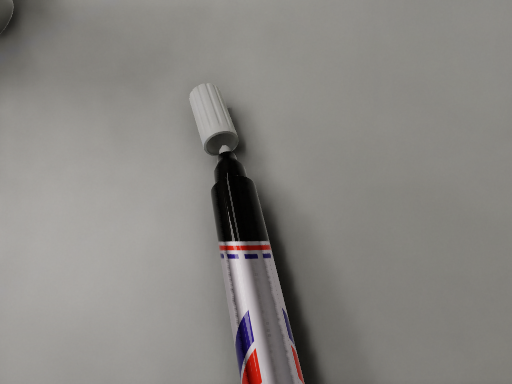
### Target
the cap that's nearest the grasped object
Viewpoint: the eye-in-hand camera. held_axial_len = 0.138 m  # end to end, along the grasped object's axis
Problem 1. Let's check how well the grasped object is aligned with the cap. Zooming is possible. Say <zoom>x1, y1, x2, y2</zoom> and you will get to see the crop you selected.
<zoom>150, 90, 290, 230</zoom>
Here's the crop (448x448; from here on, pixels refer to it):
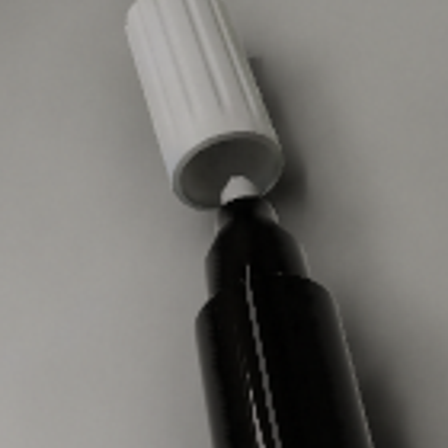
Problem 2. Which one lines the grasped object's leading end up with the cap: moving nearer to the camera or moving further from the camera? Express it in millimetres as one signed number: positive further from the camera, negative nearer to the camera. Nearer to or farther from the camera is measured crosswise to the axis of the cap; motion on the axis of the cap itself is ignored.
2.6
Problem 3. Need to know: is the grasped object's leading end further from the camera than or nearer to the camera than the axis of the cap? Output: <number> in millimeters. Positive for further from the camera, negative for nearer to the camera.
-2.6
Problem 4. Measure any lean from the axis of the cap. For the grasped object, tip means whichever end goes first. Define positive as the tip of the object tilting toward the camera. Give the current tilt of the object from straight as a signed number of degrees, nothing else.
-5
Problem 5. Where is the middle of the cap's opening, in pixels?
[228, 174]
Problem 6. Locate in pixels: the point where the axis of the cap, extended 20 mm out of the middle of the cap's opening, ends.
[274, 307]
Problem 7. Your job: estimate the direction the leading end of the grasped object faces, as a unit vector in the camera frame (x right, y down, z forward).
[-0.19, -0.76, 0.62]
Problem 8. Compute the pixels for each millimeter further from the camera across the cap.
5.7
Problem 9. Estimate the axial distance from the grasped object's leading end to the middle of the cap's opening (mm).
3.4 mm
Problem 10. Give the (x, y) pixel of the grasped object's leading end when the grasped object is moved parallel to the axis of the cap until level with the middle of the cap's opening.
[229, 157]
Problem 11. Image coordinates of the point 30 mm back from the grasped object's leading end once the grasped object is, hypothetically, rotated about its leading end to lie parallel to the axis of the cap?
[311, 393]
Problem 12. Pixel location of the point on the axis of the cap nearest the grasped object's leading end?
[235, 195]
